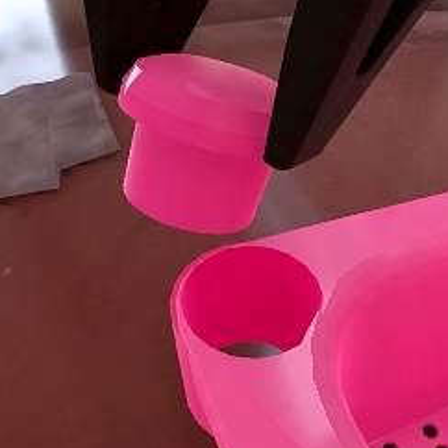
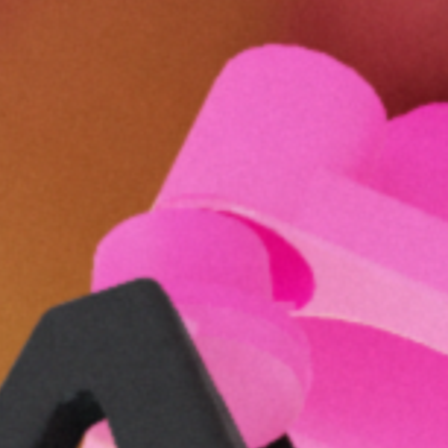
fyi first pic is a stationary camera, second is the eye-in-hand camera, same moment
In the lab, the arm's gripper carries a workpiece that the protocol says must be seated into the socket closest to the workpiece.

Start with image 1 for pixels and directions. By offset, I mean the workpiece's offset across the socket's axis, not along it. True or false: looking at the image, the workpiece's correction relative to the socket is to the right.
True
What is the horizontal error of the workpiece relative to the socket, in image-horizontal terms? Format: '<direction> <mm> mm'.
left 10 mm
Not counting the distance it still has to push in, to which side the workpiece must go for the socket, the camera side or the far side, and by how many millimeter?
To the camera side, 11 mm.
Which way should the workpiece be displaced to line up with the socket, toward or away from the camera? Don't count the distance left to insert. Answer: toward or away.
toward
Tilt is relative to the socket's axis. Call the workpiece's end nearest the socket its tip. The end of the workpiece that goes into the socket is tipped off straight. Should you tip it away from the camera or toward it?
away
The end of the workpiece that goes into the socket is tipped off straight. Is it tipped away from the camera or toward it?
toward
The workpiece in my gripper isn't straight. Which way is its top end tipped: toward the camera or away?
Away from the camera.
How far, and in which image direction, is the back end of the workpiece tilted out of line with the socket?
17.2° to the right
